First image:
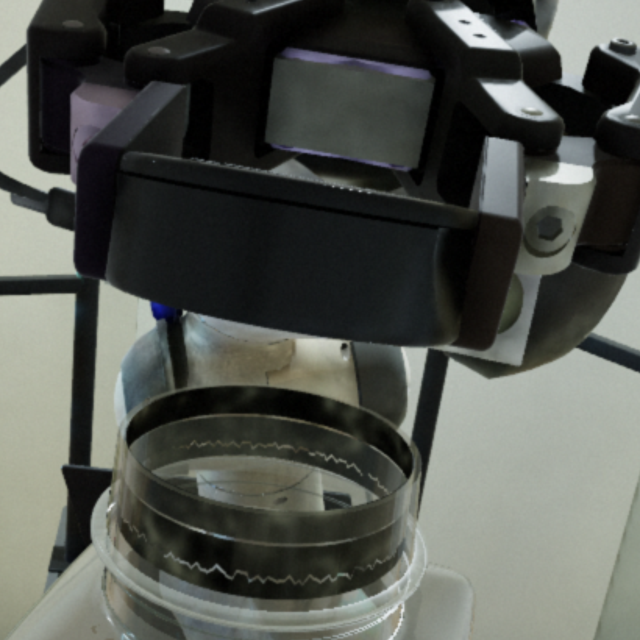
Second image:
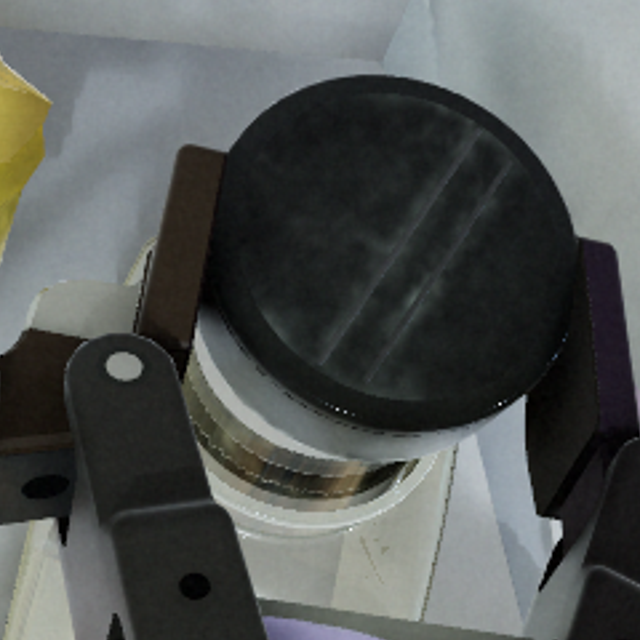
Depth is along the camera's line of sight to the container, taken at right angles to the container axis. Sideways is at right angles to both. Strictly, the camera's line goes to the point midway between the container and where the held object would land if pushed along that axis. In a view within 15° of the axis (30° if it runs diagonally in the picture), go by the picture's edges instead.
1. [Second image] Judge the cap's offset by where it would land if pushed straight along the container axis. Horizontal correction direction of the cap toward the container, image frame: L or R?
L

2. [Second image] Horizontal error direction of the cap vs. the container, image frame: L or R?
R

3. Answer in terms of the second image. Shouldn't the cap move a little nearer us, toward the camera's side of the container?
No

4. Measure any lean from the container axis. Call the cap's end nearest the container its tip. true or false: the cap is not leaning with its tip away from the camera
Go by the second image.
false
